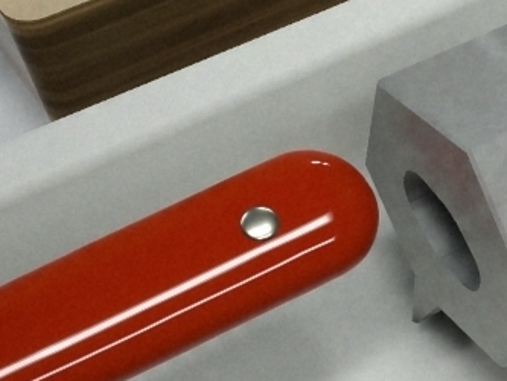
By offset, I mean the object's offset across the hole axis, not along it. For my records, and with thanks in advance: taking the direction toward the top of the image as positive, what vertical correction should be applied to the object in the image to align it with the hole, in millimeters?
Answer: -10 mm

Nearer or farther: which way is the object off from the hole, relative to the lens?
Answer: Nearer
